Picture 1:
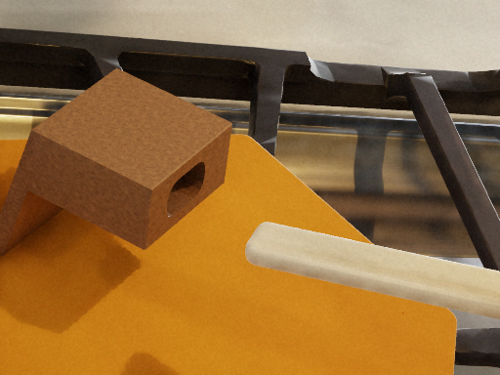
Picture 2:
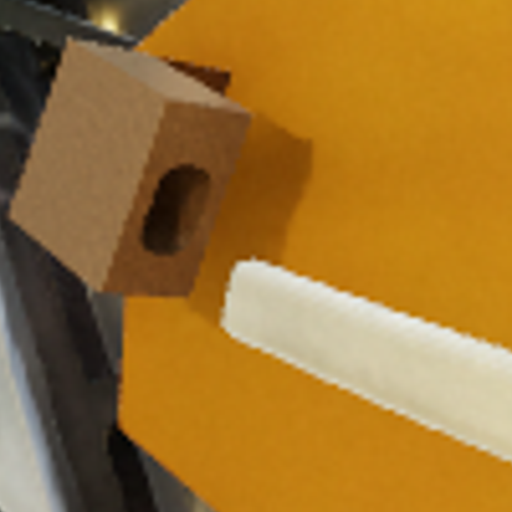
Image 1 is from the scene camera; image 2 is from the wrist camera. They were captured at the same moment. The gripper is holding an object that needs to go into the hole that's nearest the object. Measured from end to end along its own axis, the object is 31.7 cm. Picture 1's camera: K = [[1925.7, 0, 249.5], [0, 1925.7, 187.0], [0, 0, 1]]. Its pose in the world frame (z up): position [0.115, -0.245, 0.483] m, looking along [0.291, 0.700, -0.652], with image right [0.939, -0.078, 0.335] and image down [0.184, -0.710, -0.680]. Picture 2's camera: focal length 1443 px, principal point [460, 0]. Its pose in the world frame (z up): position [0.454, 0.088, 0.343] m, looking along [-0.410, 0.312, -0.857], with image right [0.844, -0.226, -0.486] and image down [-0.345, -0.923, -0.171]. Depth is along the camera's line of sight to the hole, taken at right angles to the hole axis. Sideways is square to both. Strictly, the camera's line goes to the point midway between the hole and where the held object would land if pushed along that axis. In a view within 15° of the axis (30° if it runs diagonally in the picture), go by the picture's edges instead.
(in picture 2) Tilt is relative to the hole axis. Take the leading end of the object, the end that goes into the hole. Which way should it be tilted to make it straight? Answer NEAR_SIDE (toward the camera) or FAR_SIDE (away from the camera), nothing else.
NEAR_SIDE

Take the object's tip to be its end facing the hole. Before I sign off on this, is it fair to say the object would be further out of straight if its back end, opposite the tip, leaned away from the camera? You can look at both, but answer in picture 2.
No

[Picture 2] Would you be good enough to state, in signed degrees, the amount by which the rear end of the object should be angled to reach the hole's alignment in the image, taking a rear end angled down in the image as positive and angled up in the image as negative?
+8°
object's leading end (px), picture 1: [250, 241]
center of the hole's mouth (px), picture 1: [186, 189]
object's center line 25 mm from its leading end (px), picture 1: [332, 259]
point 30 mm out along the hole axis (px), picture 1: [271, 231]
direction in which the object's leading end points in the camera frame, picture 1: [-0.94, -0.21, 0.28]
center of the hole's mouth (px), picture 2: [176, 210]
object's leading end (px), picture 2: [238, 295]
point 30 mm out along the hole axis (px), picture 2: [255, 266]
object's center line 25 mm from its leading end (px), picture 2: [307, 322]
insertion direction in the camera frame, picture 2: [-0.66, -0.26, 0.71]
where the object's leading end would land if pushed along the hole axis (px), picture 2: [166, 242]
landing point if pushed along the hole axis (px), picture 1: [172, 201]

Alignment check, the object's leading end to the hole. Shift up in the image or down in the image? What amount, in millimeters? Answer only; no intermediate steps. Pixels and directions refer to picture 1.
5.1 mm up

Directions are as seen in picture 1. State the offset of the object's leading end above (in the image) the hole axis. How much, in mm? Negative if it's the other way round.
-5.1
